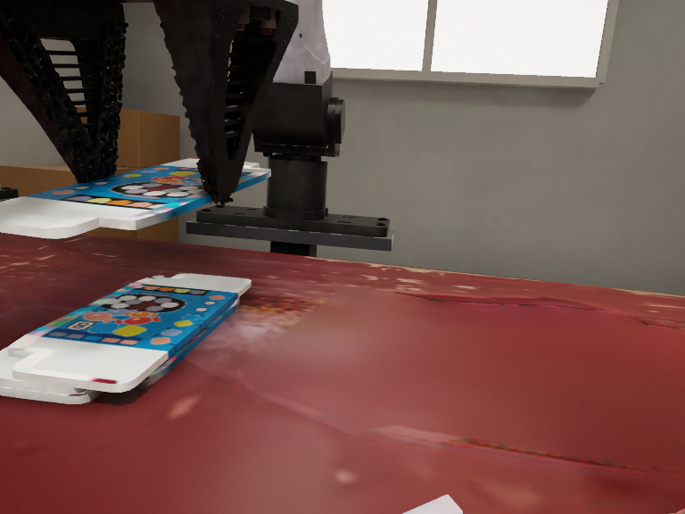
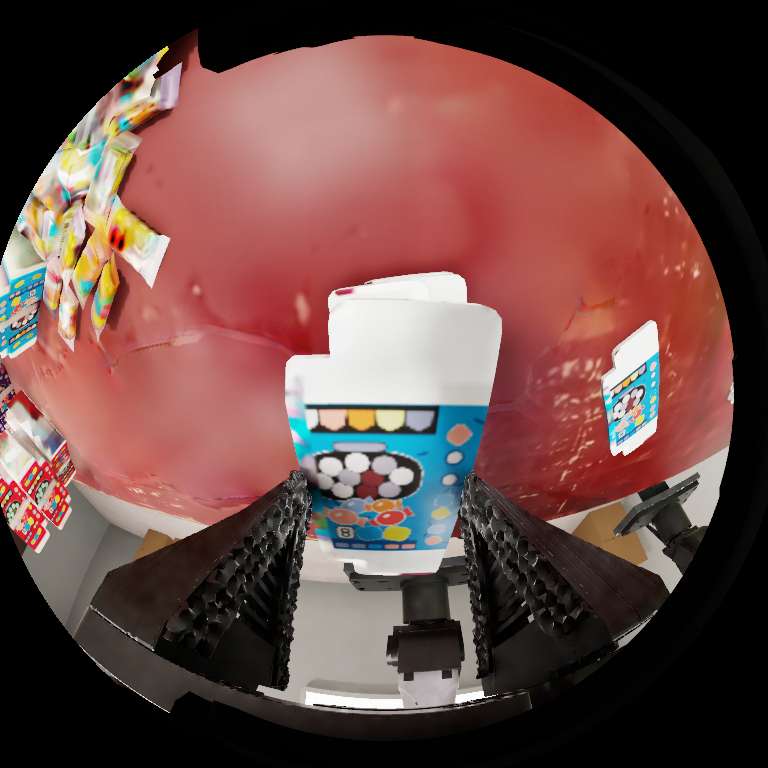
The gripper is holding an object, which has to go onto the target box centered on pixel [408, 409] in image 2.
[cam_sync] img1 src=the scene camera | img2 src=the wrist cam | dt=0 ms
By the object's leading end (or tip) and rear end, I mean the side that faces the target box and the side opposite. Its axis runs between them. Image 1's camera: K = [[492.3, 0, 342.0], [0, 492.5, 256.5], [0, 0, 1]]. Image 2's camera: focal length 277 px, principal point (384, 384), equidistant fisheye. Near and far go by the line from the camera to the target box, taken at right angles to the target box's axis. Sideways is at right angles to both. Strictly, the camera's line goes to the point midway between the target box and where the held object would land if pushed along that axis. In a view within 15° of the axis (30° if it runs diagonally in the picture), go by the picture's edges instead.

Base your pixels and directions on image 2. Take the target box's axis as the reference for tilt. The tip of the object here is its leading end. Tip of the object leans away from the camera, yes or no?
Yes
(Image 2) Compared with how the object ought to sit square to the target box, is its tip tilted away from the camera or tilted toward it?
Away from the camera
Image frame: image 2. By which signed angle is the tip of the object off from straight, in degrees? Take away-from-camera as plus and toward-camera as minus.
+7.2°
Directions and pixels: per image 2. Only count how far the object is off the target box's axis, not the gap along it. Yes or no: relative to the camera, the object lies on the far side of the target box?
No
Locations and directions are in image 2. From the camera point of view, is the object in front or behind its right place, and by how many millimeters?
In front, 6.4 mm
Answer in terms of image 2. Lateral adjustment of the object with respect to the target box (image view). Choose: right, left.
Right
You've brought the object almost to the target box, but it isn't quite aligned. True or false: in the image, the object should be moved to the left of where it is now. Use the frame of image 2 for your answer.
False
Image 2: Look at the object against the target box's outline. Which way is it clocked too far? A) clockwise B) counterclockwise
A
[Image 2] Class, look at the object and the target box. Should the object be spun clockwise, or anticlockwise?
anticlockwise
